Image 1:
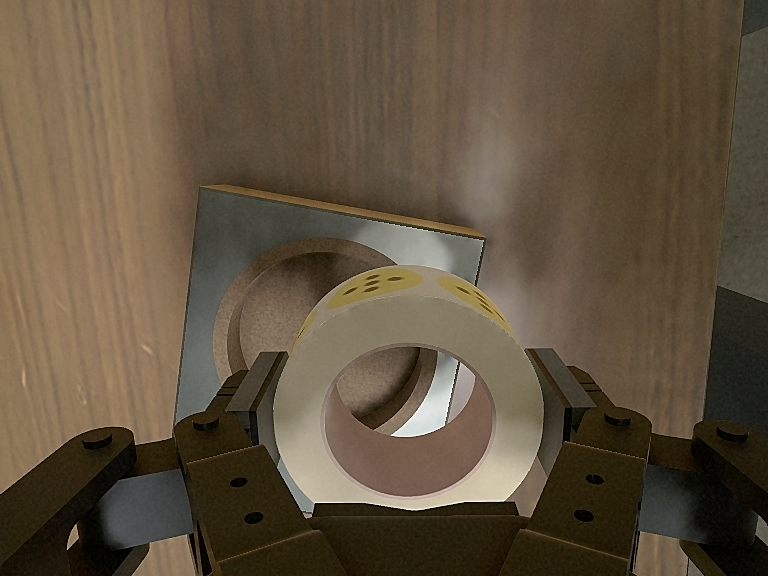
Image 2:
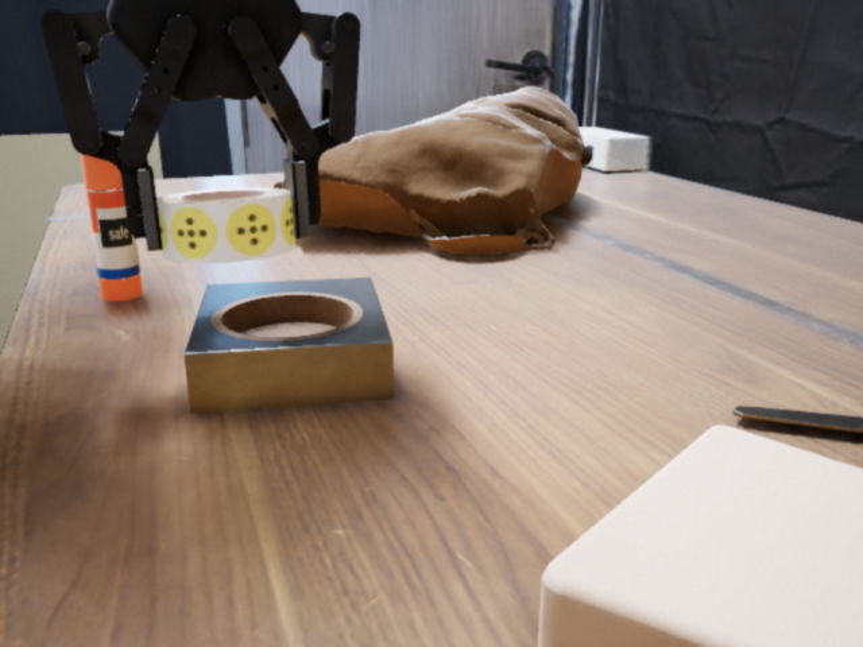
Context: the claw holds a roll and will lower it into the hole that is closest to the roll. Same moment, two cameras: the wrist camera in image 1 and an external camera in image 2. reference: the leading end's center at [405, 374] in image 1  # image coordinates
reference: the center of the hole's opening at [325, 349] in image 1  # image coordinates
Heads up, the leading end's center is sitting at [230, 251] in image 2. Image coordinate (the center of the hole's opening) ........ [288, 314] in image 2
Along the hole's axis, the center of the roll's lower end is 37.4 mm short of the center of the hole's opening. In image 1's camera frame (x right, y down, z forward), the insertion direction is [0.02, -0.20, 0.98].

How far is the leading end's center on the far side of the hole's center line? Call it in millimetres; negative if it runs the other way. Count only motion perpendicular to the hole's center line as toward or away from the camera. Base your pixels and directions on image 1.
-9.6

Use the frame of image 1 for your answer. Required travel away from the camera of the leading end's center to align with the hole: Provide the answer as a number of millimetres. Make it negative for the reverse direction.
9.6

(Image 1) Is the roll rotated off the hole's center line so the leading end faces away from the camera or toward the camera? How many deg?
5° toward
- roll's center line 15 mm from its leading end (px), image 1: [406, 399]
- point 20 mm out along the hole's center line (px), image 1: [317, 369]
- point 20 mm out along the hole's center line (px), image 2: [285, 277]
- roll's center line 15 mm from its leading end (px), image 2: [227, 220]
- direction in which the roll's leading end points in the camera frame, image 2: [0.04, 0.96, 0.26]
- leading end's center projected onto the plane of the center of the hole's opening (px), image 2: [236, 323]
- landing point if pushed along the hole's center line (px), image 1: [403, 336]
